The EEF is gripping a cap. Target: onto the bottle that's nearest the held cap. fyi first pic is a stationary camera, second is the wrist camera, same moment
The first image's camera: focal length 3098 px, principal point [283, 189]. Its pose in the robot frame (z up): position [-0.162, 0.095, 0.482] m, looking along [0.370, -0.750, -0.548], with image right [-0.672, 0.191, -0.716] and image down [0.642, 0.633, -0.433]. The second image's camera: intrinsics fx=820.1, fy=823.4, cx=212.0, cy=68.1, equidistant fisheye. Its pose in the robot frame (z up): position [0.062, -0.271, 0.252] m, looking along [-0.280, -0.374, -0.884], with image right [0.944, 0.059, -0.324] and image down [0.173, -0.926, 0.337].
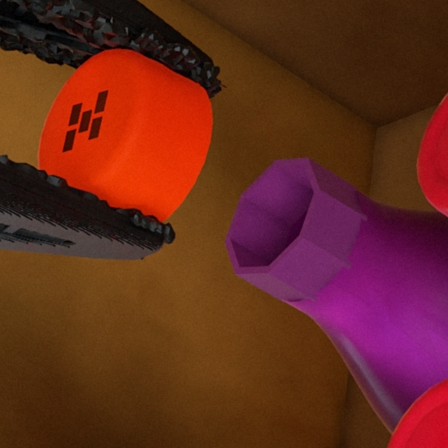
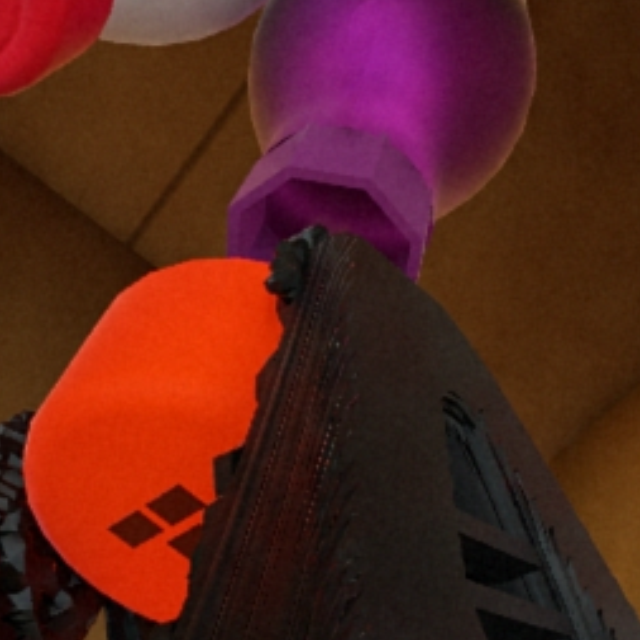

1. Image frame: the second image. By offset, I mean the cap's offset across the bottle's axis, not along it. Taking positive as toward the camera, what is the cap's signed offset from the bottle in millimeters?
+3 mm
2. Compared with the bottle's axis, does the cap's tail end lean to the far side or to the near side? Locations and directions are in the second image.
near side
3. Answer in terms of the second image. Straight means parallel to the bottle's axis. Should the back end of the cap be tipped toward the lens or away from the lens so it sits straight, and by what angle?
Away from the lens, 4°
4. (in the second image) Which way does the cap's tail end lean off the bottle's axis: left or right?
right
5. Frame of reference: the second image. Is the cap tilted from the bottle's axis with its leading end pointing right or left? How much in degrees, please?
2 degrees left
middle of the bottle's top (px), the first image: [271, 215]
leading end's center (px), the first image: [155, 156]
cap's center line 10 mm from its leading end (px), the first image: [111, 134]
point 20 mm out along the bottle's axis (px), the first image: [191, 167]
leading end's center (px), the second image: [251, 407]
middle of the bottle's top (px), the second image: [320, 259]
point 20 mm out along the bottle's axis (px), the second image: [276, 367]
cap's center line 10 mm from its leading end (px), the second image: [219, 487]
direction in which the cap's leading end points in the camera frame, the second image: [0.28, -0.29, 0.91]
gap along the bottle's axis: 29 mm
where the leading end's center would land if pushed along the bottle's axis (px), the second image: [324, 235]
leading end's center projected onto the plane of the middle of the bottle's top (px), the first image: [275, 227]
